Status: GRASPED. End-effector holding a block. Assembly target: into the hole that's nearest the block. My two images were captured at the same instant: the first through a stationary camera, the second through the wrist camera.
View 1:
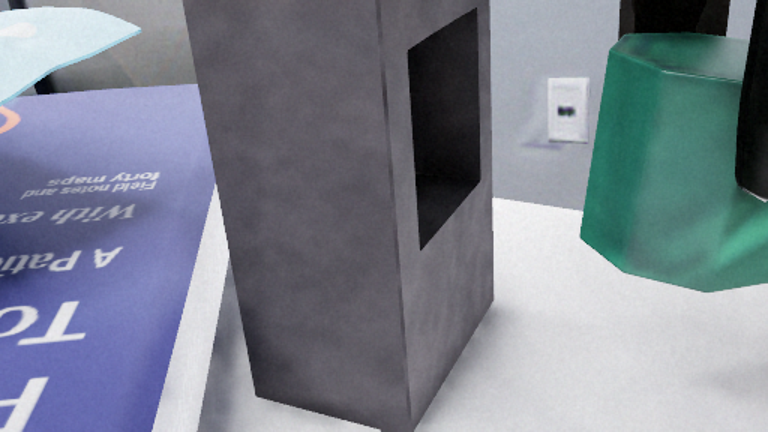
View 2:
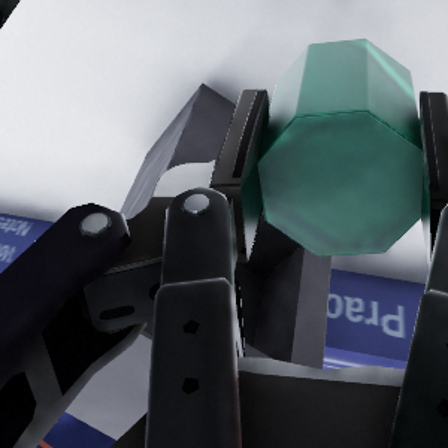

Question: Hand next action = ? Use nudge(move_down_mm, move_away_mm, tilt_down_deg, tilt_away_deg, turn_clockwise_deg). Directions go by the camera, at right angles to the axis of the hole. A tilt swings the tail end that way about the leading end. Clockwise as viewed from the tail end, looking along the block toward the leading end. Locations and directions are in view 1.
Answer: nudge(-0.2, -3.2, -5, -1, -3)
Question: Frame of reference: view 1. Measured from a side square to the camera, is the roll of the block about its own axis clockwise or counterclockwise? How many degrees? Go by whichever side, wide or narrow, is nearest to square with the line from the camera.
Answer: 19° counterclockwise
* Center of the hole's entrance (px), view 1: [449, 124]
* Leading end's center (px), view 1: [600, 138]
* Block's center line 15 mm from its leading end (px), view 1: [676, 151]
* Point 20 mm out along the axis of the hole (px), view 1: [538, 131]
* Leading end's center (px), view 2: [298, 188]
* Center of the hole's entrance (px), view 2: [240, 263]
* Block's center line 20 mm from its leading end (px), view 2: [346, 137]
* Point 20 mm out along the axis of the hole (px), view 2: [280, 223]
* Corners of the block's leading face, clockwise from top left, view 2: [279, 128], [330, 164], [322, 261], [259, 218]
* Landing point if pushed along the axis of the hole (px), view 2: [232, 254]
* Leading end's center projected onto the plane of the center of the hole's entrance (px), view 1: [454, 126]
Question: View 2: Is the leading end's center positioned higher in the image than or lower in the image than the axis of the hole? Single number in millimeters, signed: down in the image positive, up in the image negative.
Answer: -3.2
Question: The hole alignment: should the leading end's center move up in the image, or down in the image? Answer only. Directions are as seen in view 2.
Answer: Down
